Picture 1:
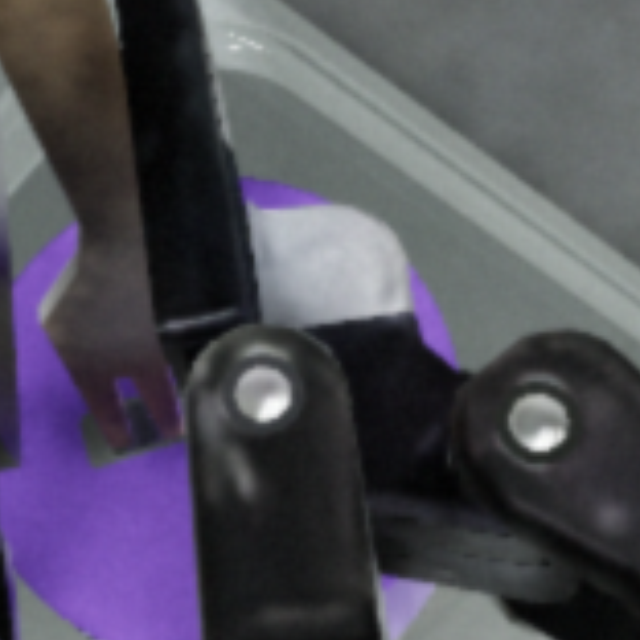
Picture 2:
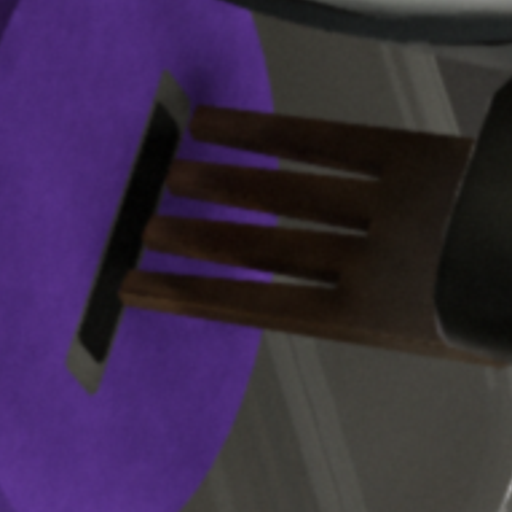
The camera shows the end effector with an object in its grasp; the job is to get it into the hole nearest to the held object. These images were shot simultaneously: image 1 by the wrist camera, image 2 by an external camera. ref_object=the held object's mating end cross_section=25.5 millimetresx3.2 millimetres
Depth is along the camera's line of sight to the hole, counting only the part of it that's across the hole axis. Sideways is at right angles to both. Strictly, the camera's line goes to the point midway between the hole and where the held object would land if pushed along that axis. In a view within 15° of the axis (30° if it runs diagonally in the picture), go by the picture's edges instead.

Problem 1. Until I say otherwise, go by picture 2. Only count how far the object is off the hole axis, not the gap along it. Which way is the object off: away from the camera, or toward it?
toward
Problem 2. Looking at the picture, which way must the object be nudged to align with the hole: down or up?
Down
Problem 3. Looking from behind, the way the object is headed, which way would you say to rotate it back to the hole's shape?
Counterclockwise.
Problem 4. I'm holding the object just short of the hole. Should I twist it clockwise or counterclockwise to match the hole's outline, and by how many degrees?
Counterclockwise, 7 degrees.
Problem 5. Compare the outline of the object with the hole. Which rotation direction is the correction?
Counterclockwise
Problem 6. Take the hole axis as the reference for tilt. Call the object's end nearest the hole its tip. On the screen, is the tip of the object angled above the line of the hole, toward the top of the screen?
Yes
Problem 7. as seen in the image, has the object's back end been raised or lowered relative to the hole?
it's been lowered.
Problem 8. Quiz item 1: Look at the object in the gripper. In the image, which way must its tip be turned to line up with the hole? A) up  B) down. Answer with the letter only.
B
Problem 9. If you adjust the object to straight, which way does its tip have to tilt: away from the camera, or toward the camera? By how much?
Away from the camera, 3 degrees
